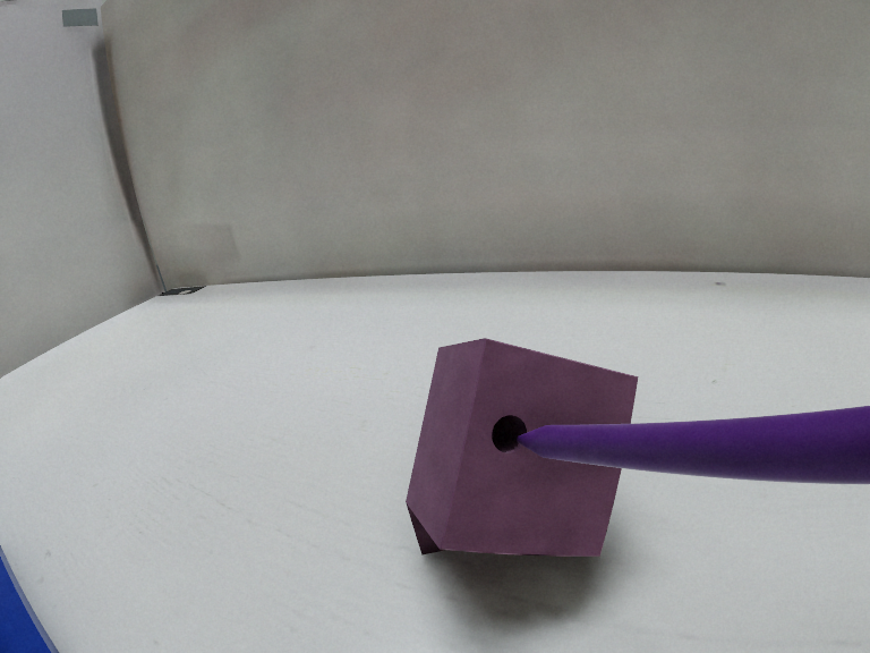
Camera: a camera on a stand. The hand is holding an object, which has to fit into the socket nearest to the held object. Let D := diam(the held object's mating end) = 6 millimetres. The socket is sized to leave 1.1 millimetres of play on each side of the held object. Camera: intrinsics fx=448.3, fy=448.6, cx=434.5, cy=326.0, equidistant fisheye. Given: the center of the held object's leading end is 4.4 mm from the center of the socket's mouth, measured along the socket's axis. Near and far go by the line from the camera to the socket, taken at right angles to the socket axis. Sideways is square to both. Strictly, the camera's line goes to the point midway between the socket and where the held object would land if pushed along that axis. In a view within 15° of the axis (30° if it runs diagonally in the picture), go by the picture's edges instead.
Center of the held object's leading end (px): (519, 439)
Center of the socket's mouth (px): (509, 434)
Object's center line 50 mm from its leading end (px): (697, 448)
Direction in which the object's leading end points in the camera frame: [-0.21, 0.20, 0.96]
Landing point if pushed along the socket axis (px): (511, 436)
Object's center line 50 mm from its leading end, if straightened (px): (707, 492)
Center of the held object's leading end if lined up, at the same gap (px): (518, 436)
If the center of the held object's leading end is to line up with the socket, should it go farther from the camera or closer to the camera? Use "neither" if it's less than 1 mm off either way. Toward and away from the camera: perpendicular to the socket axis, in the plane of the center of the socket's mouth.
neither
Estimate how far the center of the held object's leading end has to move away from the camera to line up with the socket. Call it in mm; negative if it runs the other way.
-0.5
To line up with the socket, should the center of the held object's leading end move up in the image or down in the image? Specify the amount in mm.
Up, 0.4 mm
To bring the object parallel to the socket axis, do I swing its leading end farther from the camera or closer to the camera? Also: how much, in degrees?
Closer, 4°
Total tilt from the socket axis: 6°
